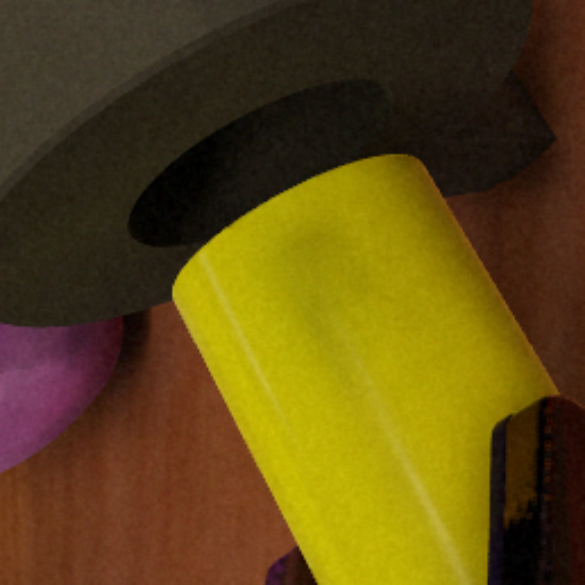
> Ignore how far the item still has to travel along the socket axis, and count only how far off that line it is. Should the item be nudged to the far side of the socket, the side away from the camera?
No
